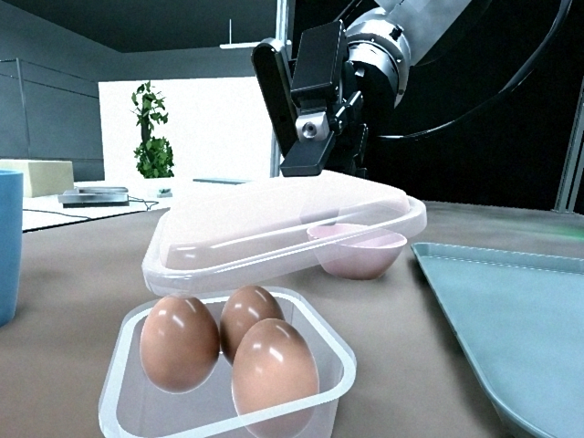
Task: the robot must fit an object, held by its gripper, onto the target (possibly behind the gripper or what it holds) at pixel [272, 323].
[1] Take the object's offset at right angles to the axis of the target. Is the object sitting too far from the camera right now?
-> Yes
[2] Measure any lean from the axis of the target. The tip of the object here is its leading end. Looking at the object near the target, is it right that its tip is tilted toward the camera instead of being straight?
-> No
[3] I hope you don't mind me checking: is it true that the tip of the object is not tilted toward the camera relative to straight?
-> Yes
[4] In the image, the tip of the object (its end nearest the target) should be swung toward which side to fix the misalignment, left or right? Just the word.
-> left
